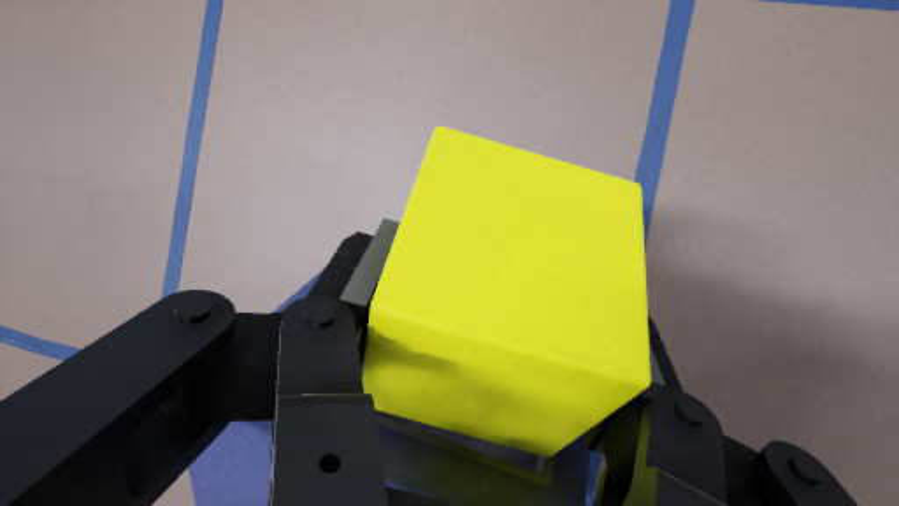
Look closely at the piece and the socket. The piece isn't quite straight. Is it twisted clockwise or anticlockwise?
anticlockwise
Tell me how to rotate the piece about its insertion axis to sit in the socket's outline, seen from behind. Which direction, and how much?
Clockwise, 10.6 degrees
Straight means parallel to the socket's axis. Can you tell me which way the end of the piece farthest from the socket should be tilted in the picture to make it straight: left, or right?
Left
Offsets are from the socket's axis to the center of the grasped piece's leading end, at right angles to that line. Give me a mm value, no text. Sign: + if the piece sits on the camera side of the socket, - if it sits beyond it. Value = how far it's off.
5
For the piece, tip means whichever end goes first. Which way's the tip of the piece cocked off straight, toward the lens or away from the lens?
Away
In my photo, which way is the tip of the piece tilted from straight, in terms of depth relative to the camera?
Away from the camera
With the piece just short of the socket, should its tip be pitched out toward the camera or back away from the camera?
Out toward the camera
